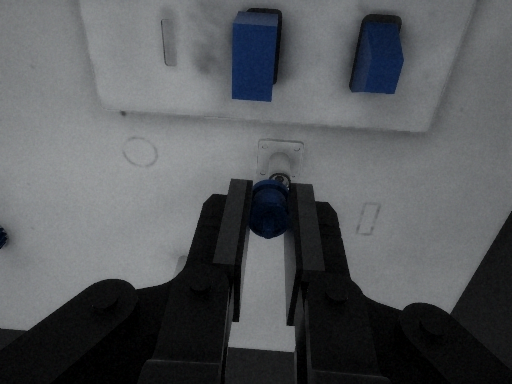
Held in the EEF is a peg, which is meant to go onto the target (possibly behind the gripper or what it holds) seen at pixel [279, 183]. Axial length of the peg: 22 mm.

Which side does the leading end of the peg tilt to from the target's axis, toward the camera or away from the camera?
away
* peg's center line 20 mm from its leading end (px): (268, 230)
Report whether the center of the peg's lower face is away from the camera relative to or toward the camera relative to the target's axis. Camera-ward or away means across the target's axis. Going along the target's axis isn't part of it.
toward
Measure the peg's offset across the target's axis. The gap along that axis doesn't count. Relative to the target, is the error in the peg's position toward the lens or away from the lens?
Toward the lens
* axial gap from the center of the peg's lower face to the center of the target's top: 11.0 mm
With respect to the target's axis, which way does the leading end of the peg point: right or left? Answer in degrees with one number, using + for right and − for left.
-1
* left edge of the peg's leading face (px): (248, 196)
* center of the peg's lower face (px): (269, 197)
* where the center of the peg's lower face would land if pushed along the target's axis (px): (270, 179)
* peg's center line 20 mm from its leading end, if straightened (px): (267, 237)
